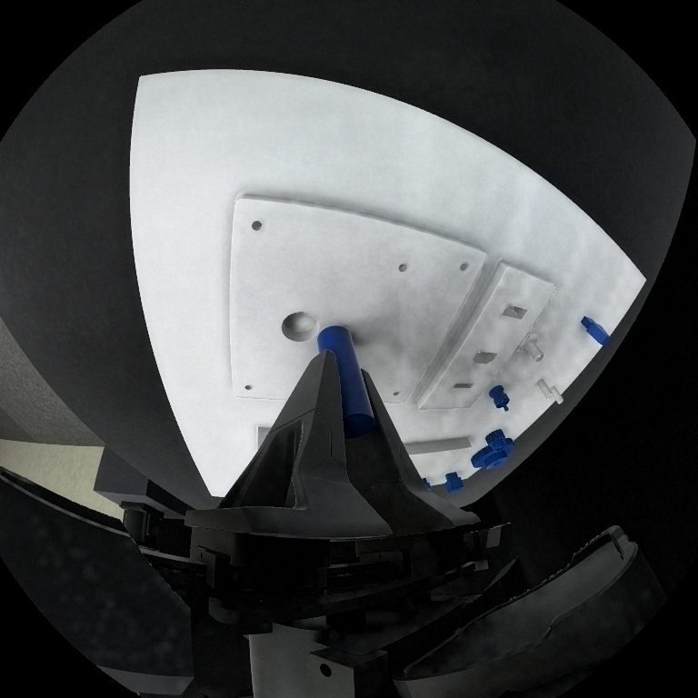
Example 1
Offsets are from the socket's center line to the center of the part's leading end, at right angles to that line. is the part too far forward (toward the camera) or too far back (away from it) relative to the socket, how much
too far back, 7.0 mm

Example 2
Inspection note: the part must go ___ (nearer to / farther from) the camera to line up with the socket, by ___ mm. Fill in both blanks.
Nearer to, 7.0 mm

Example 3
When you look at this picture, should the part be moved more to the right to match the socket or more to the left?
left
